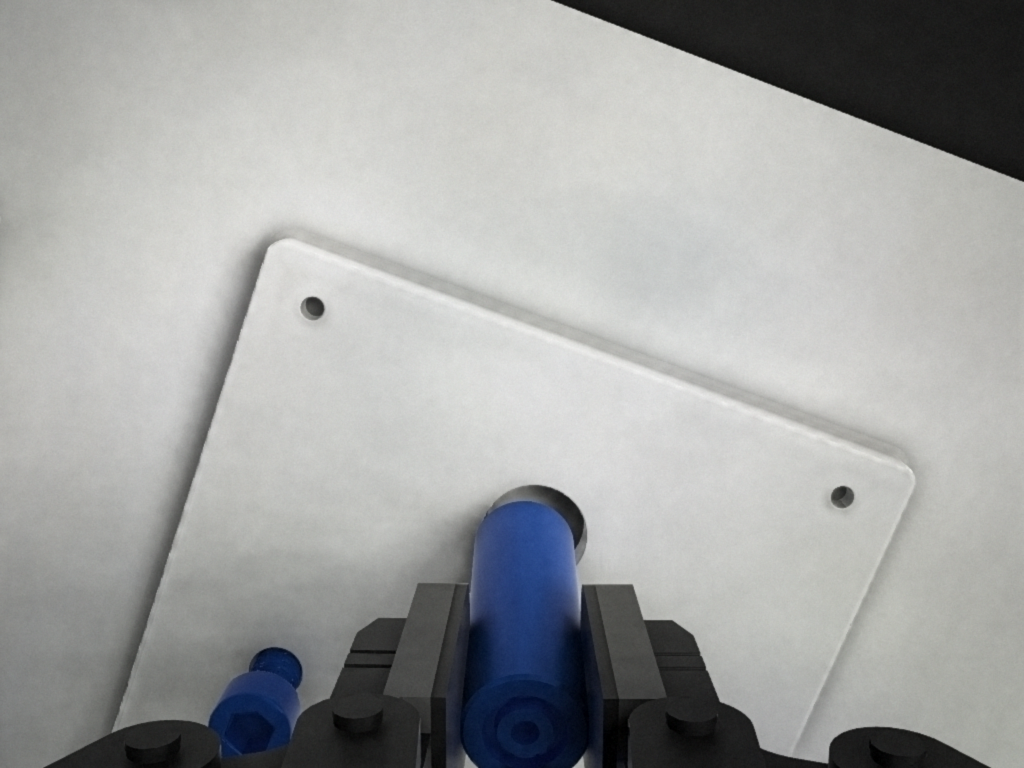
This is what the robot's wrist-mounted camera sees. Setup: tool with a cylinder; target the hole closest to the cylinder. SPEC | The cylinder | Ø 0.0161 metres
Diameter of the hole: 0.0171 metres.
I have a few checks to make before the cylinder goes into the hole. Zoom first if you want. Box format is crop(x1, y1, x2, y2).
crop(350, 428, 690, 768)
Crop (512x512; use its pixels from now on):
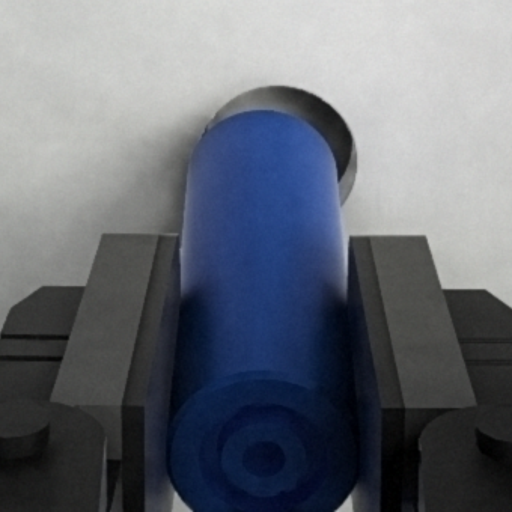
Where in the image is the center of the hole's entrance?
(276, 163)
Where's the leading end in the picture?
(262, 175)
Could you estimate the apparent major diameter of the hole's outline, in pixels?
159 px
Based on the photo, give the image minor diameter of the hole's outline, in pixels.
148 px
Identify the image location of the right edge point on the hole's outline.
(356, 160)
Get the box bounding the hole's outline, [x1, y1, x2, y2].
[197, 87, 355, 237]
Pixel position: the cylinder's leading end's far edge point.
(264, 241)
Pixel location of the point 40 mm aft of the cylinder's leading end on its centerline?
(263, 392)
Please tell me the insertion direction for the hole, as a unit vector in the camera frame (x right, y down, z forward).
[0.00, -0.20, 0.98]
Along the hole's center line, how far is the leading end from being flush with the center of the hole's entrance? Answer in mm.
1 mm
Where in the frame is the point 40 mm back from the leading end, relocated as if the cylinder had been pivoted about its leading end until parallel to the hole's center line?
(264, 337)
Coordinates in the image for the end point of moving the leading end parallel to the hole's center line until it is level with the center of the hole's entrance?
(262, 170)
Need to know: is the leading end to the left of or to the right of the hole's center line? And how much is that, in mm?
Left, 2 mm
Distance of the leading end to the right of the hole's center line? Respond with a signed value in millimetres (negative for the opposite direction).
-2
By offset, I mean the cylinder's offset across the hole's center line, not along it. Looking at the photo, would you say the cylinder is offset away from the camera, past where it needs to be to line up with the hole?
Yes
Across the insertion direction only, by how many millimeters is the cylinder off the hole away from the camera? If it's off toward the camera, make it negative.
+1 mm
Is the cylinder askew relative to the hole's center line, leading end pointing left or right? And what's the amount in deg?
0°
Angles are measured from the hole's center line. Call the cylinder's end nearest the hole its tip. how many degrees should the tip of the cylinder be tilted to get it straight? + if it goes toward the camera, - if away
-8°
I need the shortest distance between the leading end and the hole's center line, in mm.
2 mm
